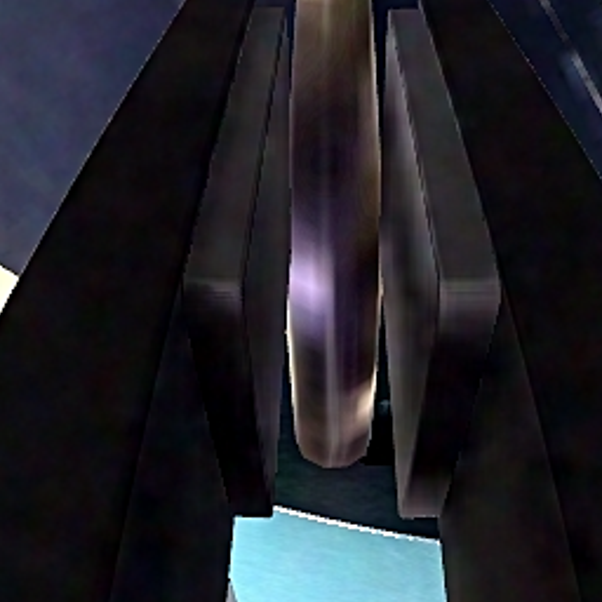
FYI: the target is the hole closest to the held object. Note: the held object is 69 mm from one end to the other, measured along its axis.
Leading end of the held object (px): [333, 439]
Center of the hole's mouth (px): [379, 430]
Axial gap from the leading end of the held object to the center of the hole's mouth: 1.3 mm
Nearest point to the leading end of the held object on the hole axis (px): [379, 425]
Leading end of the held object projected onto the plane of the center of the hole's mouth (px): [333, 444]

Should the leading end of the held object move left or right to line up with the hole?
Right

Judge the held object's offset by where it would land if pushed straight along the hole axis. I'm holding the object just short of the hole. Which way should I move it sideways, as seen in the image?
Right.

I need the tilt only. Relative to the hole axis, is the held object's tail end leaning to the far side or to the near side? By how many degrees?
2° to the far side

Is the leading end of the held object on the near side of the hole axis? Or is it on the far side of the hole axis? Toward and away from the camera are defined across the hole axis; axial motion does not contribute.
Near side
